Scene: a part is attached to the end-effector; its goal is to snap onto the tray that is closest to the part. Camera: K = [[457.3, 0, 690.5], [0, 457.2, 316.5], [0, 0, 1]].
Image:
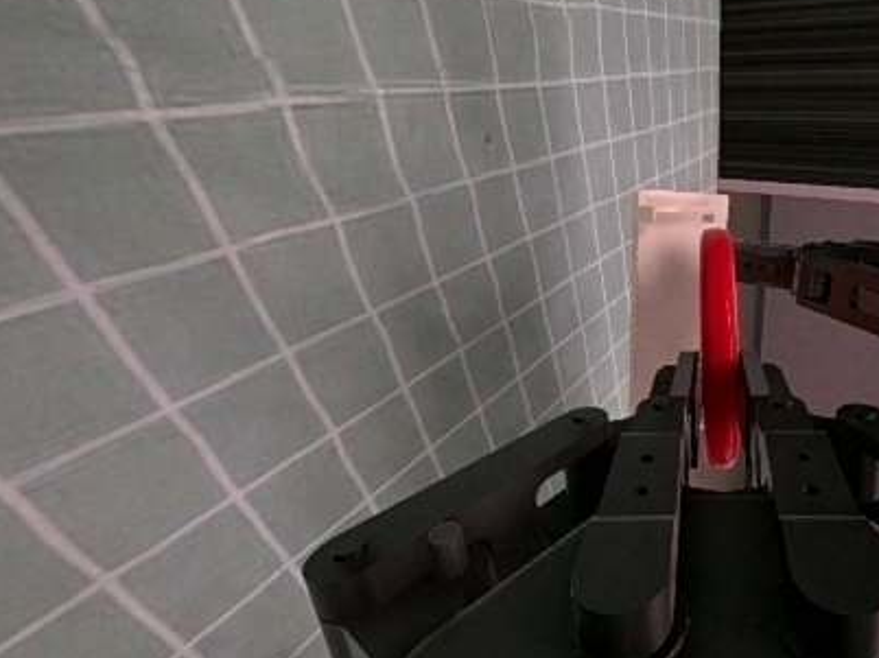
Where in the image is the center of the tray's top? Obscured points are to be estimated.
(685, 338)

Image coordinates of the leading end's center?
(703, 346)

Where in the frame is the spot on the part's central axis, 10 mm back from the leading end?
(727, 346)

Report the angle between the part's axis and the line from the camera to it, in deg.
89°

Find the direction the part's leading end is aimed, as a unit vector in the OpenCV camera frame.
[-1.00, 0.02, 0.05]

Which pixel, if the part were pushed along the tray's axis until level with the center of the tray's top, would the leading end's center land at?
(658, 337)

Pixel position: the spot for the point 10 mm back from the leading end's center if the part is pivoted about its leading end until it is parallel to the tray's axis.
(725, 351)

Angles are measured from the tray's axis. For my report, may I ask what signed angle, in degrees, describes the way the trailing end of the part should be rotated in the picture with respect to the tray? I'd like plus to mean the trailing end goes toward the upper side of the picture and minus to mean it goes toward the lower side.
-13°

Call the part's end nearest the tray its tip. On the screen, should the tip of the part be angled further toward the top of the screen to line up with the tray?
Yes

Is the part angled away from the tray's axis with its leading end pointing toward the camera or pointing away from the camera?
toward

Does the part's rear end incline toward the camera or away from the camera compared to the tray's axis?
away

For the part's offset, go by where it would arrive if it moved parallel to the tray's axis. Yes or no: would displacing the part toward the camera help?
No
